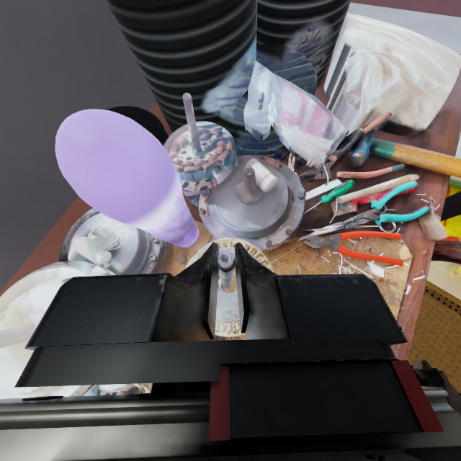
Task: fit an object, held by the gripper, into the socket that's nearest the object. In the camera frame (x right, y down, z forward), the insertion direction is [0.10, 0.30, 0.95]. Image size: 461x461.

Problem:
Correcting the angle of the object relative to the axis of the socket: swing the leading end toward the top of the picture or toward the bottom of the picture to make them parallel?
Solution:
up
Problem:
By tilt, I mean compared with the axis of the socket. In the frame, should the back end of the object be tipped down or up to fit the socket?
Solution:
down
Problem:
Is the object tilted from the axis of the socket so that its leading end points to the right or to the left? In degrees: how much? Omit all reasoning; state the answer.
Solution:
left, 6°
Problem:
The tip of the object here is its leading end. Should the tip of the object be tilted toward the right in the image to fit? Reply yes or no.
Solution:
yes
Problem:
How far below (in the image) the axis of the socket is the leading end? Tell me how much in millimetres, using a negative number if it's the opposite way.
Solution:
0
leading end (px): (227,283)
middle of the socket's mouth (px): (227,283)
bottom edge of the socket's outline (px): (227,294)
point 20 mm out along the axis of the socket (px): (225,283)
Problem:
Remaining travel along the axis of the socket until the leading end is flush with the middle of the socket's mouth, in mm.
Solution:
Can't tell exactly when looking along the axis: roughly 0 to 22 mm. A look from the side would help.
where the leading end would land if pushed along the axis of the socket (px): (227,283)
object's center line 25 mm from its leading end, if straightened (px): (224,282)
